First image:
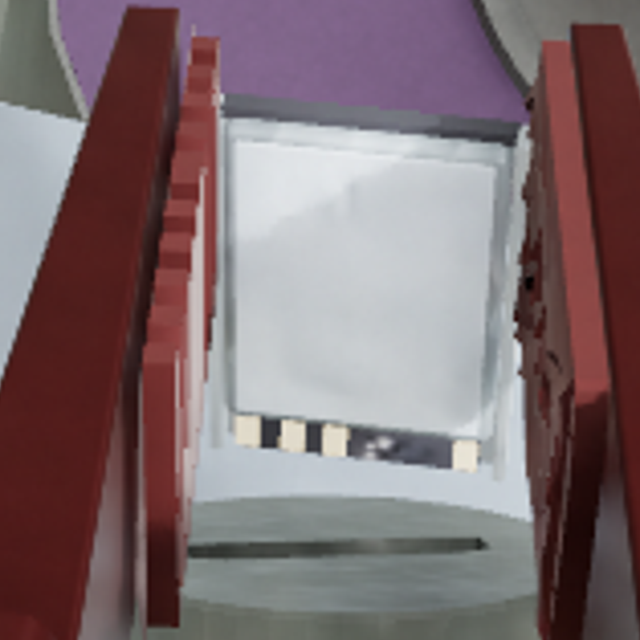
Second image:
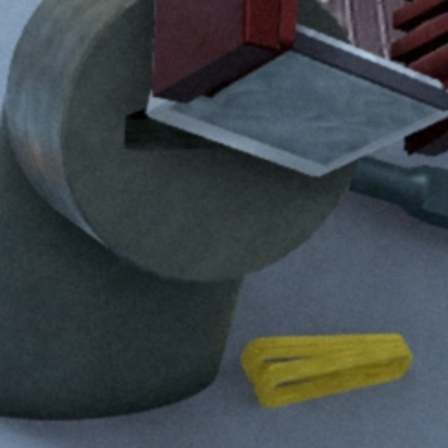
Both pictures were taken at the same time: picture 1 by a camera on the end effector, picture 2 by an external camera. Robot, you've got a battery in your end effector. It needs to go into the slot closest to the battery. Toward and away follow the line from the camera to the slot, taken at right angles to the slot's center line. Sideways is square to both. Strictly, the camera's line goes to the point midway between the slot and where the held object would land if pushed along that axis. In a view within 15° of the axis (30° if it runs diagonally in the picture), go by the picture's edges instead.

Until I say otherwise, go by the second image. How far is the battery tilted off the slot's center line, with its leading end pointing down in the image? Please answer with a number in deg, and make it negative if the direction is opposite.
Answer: 26
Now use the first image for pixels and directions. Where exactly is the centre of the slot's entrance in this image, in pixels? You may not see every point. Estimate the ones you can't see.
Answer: [337, 548]
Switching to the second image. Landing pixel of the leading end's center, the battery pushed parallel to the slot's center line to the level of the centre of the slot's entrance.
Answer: [211, 122]
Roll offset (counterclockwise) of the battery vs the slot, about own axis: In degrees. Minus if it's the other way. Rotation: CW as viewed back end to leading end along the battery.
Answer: -21
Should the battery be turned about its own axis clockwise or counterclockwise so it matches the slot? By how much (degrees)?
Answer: 21 degrees counterclockwise
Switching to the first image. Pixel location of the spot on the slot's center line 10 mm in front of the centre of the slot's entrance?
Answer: [340, 424]
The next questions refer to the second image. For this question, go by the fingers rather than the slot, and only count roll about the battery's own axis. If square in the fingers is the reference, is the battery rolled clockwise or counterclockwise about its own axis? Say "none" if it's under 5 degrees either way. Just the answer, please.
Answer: clockwise
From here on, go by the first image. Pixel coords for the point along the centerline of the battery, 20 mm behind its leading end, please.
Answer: [365, 245]
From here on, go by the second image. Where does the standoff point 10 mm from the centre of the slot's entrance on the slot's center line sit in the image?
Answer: [254, 144]
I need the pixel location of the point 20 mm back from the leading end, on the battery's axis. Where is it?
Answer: [318, 91]
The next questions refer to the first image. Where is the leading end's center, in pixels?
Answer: [358, 456]
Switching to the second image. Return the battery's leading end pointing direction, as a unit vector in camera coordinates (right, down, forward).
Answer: [-0.63, 0.26, 0.74]
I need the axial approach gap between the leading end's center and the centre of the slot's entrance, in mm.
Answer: 7.5
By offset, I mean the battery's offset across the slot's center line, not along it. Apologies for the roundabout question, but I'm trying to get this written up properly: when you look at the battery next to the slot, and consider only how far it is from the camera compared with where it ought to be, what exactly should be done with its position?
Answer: Move it farther from the camera
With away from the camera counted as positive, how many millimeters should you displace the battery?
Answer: 1.5 mm
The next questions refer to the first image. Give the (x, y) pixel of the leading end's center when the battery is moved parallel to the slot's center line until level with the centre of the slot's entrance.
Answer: [356, 549]
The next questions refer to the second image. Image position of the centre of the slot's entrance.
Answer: [222, 127]
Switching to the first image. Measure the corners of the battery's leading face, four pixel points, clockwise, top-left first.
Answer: [217, 427], [508, 460], [503, 485], [209, 452]
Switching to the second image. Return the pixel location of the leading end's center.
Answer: [235, 135]
